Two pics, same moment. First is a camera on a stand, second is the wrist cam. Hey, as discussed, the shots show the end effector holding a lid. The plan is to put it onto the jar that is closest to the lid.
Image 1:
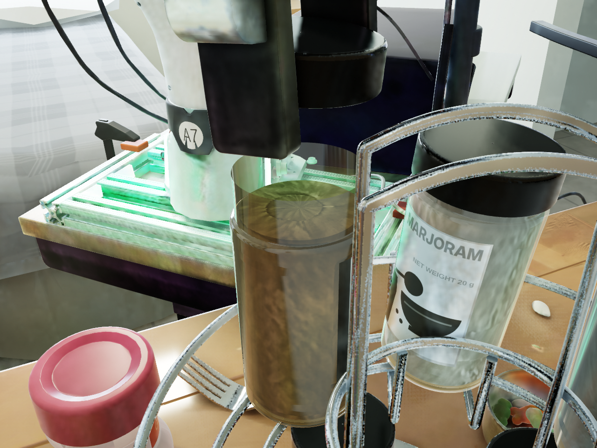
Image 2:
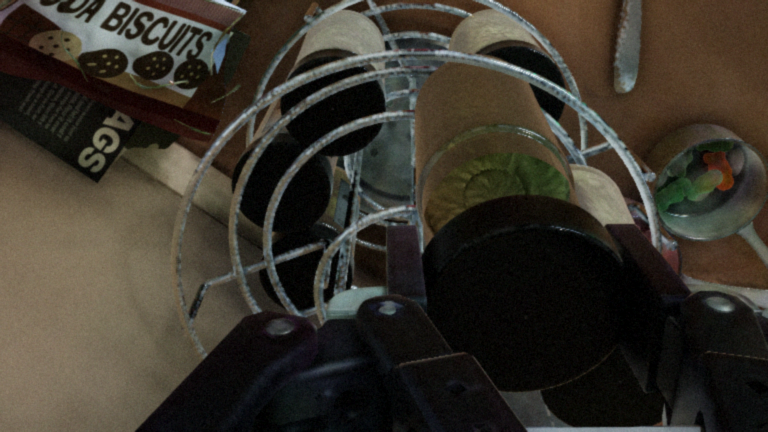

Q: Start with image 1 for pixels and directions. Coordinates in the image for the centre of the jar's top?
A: (299, 207)
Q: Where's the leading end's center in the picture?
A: (298, 80)
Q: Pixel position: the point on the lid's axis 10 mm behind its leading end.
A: (300, 42)
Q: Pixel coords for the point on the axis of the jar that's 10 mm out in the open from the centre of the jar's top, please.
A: (299, 177)
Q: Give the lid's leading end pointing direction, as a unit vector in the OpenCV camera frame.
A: [-0.07, 0.85, 0.51]
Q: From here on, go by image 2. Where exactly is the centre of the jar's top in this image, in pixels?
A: (496, 202)
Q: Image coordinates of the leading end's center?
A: (516, 281)
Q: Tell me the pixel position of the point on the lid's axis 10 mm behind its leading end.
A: (523, 309)
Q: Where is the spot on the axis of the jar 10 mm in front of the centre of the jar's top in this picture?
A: (500, 219)
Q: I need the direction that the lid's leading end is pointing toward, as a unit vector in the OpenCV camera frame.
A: [0.00, -0.53, 0.85]
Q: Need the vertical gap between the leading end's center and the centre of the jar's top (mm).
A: 39.1 mm
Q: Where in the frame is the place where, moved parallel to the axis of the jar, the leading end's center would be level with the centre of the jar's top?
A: (496, 204)
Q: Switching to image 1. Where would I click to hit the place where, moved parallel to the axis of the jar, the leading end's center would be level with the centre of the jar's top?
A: (301, 207)
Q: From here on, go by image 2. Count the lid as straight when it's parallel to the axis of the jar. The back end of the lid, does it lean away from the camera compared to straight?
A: Yes
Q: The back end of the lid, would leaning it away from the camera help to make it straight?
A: No
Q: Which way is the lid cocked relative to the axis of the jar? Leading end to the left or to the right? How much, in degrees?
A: 0 degrees
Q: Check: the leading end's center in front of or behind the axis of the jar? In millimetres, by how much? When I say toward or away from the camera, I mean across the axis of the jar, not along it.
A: behind, 0.4 mm
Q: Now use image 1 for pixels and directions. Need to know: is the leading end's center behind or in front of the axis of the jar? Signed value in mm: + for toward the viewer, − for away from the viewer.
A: 0.1
